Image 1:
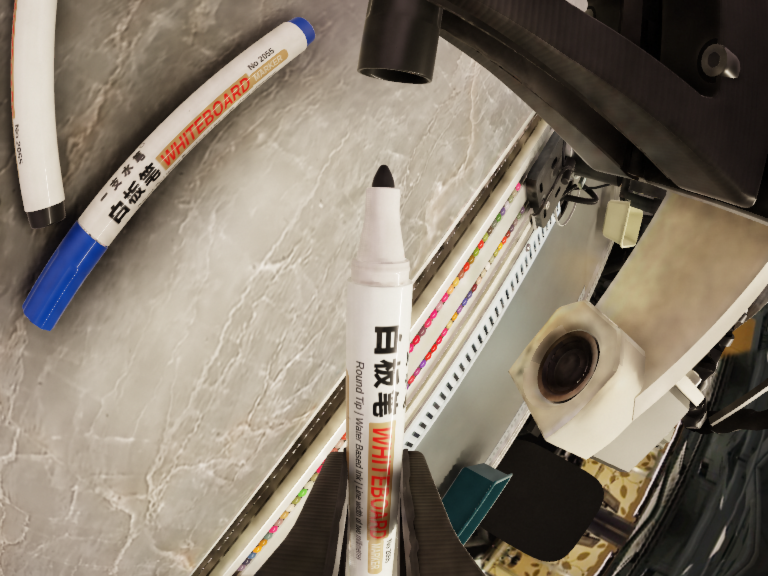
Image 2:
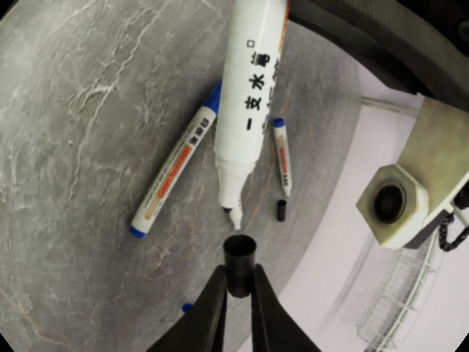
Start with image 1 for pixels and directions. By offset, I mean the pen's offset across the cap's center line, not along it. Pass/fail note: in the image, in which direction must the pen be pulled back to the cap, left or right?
Left
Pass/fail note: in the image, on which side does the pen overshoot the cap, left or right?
Right
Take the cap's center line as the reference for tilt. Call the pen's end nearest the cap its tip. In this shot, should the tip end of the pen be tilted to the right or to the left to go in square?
It should be tilted to the right.
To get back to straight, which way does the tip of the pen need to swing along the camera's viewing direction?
Toward the camera
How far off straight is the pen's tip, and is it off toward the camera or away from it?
10.0°, away from the camera
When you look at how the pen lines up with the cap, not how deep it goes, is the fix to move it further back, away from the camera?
No
